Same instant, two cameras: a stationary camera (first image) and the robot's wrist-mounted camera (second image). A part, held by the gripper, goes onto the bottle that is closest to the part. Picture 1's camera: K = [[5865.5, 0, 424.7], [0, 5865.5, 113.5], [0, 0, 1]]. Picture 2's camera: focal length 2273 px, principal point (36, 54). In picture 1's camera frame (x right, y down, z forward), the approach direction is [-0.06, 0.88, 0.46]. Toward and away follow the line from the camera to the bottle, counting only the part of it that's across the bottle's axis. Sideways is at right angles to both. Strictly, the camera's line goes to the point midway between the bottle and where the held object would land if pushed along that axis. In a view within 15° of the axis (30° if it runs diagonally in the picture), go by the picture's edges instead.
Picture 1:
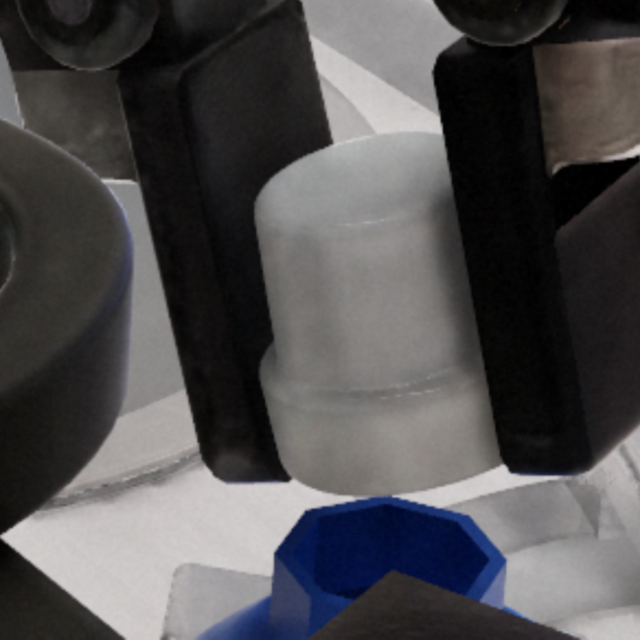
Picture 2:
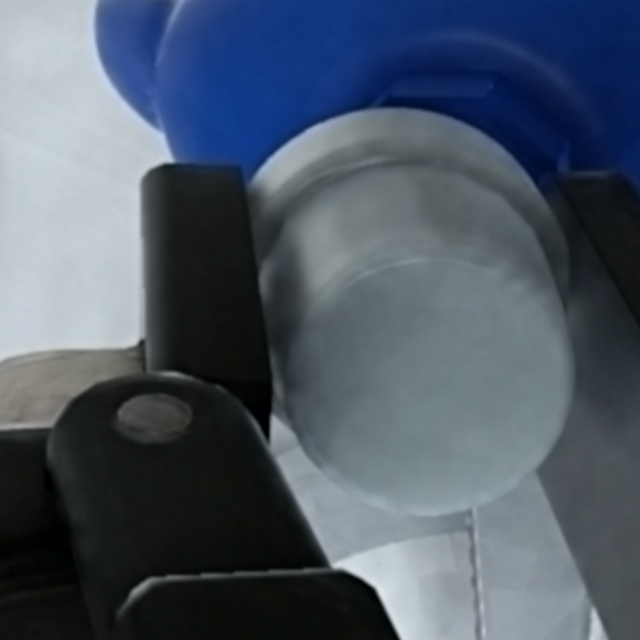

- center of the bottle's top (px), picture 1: (390, 555)
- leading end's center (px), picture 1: (425, 429)
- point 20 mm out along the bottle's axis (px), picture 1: (403, 352)
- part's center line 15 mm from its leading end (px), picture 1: (387, 270)
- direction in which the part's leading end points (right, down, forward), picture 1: [0.21, 0.90, 0.37]
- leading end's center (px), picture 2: (387, 266)
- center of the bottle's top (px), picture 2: (441, 207)
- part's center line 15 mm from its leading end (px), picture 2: (412, 337)
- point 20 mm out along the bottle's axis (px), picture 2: (400, 294)
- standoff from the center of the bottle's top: 0.013 m
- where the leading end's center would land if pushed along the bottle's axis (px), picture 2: (414, 212)
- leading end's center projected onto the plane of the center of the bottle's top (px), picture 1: (416, 558)

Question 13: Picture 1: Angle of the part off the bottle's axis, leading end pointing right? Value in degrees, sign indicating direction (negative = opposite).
15

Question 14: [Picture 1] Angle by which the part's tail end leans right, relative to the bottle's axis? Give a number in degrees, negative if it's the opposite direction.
-15

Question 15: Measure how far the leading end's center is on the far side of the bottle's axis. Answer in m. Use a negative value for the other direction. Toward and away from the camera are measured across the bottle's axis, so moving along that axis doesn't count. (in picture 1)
0.000

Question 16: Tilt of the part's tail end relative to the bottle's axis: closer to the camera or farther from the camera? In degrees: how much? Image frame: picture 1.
5° farther

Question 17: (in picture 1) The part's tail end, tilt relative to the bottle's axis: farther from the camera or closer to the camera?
farther

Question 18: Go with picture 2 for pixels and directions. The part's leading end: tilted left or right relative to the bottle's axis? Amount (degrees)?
14° left

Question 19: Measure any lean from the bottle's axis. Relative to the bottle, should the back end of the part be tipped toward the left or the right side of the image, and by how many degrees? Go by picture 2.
Toward the left side, 14 degrees
